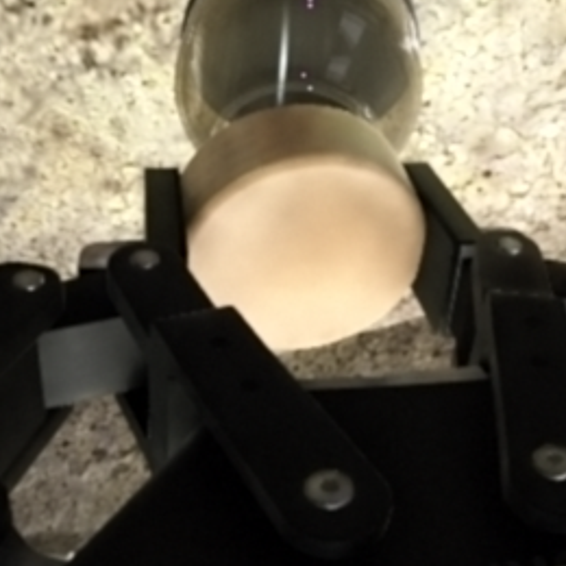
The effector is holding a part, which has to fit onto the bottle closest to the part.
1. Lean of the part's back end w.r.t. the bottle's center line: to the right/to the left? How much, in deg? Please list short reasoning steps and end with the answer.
Leading end at (288, 201)
20 mm back along its center line: (304, 262)
If it were straight, that would be at (283, 267)
The difference has a component of 20.1 px to the right
At about 5.1 px/mm, that's 20.1 / 5.1 = 3.9 mm
Its back end leans asin(3.9 / 20) = 11° that way, so its leading end points to the left
Answer: Right, 11°
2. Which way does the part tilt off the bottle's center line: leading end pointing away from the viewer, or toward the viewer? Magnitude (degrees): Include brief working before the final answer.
Leading end at (288, 201)
20 mm back along its center line: (304, 262)
If it were straight, that would be at (283, 267)
The difference has a component of 4.9 px toward the viewer
At about 3.62 px/mm, that's 4.9 / 3.62 = 1.4 mm
Its back end leans asin(1.4 / 20) = 4° that way, so its leading end points away from the viewer
Answer: Away, 4°
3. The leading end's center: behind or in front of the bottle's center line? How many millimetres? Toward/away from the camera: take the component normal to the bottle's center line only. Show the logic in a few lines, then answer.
Leading end at (288, 201), bottle at (294, 157)
Gap along the axis ≈ 19.2 mm
Pushed straight on, it lands at (292, 148)
Its miss has a component of 8.8 px toward the viewer
Scale that way ≈ 3.42 px/mm
Offset = 8.8 / 3.42 = 2.6 mm
Answer: In front, 2.6 mm
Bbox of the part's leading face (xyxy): [172, 100, 400, 287]
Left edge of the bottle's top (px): (207, 152)
